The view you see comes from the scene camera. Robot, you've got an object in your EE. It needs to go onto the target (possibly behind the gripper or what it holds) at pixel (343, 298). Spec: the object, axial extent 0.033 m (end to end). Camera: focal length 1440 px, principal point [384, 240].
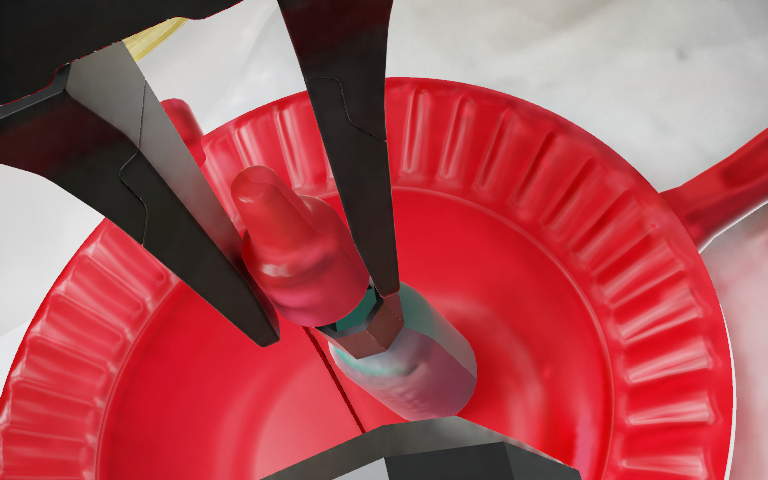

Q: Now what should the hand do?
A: Swing the object's tail end 12.9° down in the image, pivoting on its leading end. Shift the object 2.7 mm right and 1.7 mm down in the image. Then guide it straight on.
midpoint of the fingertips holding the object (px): [335, 305]
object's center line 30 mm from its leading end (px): [264, 191]
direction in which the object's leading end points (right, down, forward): [0.31, 0.57, 0.76]
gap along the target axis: 5.2 mm
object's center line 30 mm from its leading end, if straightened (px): [259, 224]
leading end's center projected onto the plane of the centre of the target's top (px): [330, 292]
